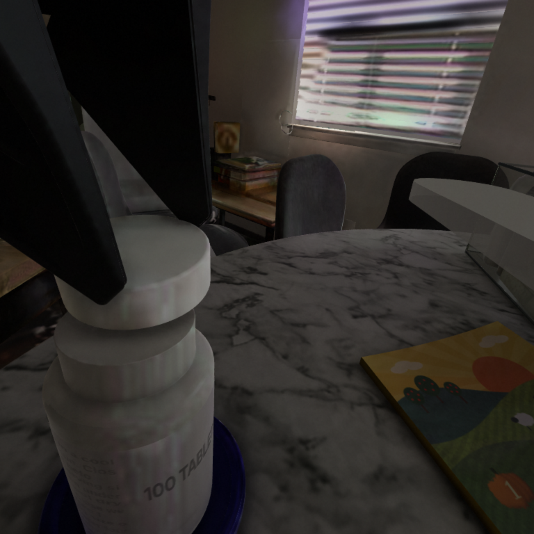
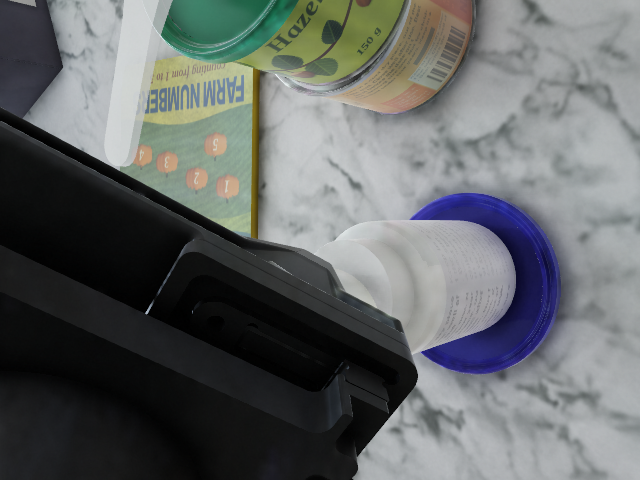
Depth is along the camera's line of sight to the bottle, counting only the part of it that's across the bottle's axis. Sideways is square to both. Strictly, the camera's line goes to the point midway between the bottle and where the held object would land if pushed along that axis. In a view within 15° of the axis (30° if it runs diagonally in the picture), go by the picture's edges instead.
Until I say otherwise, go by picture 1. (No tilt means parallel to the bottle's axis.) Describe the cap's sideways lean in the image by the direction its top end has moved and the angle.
Left, 3°
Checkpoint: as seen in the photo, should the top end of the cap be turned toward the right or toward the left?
right
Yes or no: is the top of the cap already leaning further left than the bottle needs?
yes
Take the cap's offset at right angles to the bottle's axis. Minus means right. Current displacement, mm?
-5 mm
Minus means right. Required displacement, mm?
5 mm
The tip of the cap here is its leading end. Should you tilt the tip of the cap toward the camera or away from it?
toward
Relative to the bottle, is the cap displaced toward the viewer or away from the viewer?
Away from the viewer
